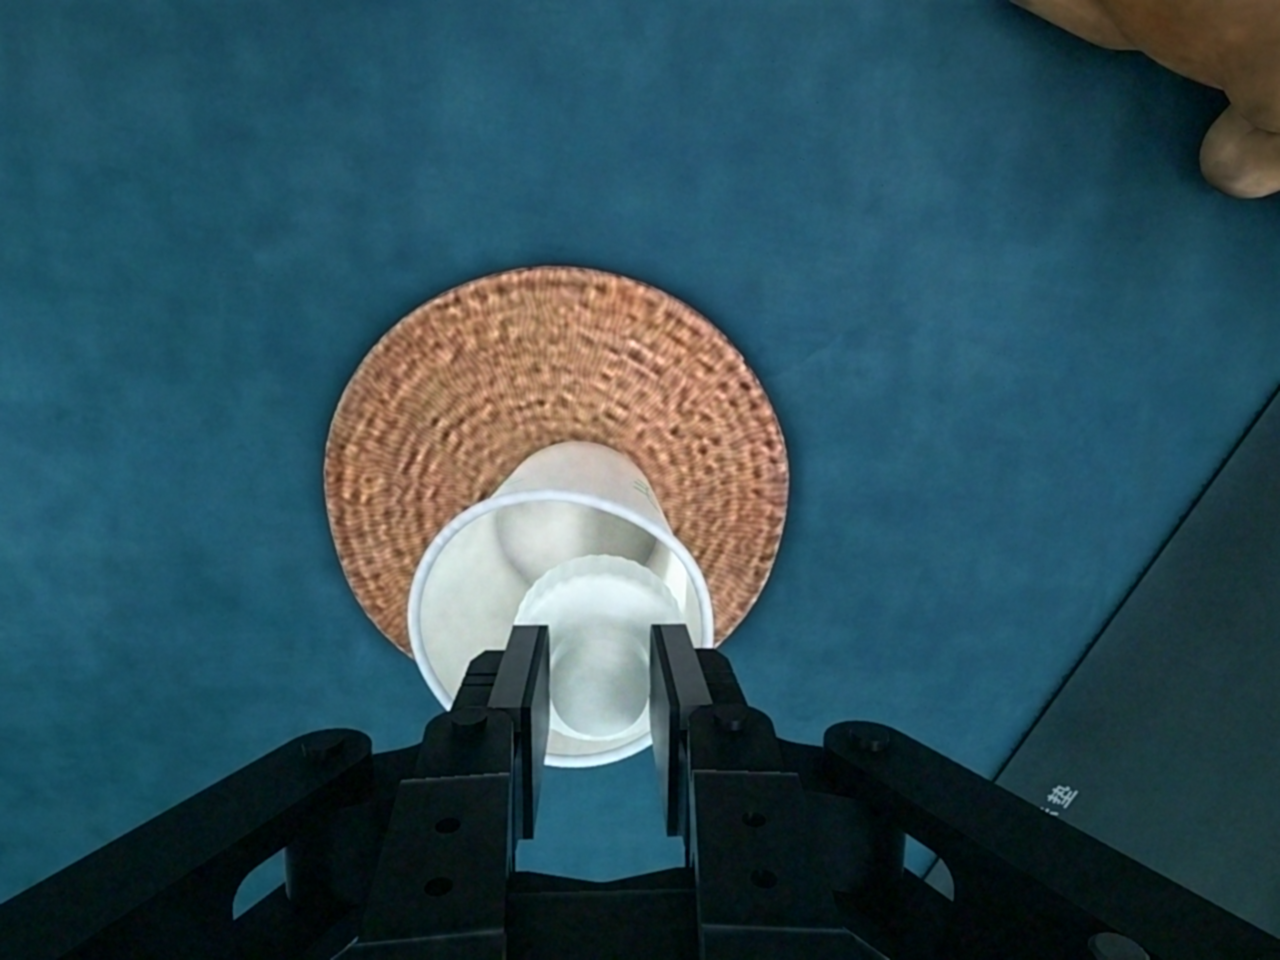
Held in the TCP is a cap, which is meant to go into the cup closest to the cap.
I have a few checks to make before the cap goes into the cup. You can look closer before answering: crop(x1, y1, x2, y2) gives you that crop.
crop(320, 220, 1000, 900)
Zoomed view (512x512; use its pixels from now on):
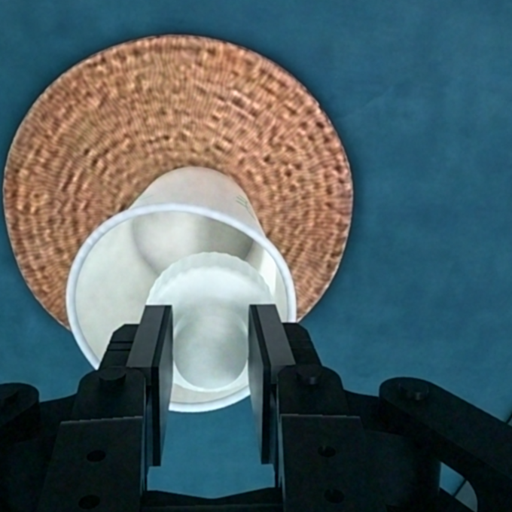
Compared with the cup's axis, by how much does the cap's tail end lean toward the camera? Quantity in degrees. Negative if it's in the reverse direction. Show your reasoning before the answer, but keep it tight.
Leading end at (210, 313)
30 mm back along its center line: (210, 358)
If it were straight, that would be at (209, 370)
The difference has a component of 11.8 px toward the camera
At about 3.48 px/mm, that's 11.8 / 3.48 = 3.4 mm
Its tail end leans asin(3.4 / 30) = 7° that way, so its leading end points away from the camera
=> 7
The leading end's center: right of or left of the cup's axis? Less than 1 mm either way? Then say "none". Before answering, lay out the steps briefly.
Leading end at (210, 313), cup at (180, 314)
Gap along the axis ≈ 8.5 mm
Pushed straight in, it lands at (210, 300)
Its miss has a component of 28.9 px right
Scale that way ≈ 3.19 px/mm
Offset = 28.9 / 3.19 = 9.1 mm
=> right
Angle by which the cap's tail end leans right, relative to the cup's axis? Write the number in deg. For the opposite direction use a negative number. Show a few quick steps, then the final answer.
Leading end at (210, 313)
30 mm back along its center line: (210, 358)
If it were straight, that would be at (209, 370)
The difference has a component of 0.7 px right
At about 3.98 px/mm, that's 0.7 / 3.98 = 0.2 mm
Its tail end leans asin(0.2 / 30) = 0° that way
=> 0
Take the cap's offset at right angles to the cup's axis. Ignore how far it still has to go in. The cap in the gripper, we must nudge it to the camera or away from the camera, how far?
Away from the camera, 5.3 mm.
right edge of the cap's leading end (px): (274, 317)
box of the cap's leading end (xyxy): [145, 251, 274, 373]
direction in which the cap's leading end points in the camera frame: [-0.05, -0.18, 0.98]
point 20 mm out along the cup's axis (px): (176, 348)
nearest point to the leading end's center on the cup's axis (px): (179, 327)
